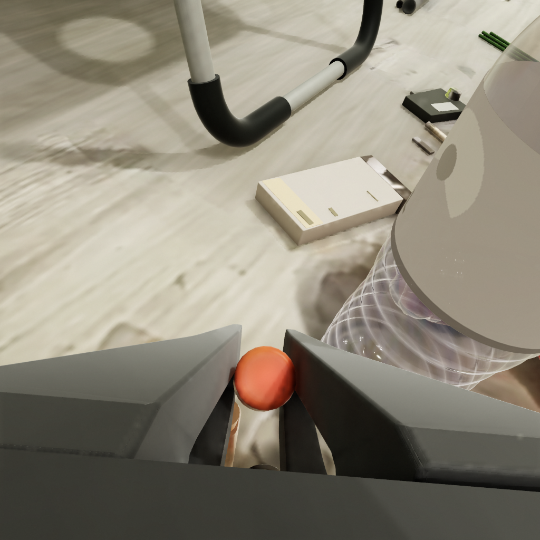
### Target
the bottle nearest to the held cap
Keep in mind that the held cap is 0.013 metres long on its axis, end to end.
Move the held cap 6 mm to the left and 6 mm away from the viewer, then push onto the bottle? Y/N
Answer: No. Tilt the held cap's upper end 18° away from the viewer, pivoting on its leading end. Then make that move, and push it straight on.

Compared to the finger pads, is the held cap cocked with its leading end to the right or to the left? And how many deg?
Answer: Left, 1°
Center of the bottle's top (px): (226, 412)
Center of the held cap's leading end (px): (261, 381)
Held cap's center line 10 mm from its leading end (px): (264, 378)
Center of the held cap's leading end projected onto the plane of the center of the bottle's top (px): (237, 436)
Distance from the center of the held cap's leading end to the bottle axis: 9 mm
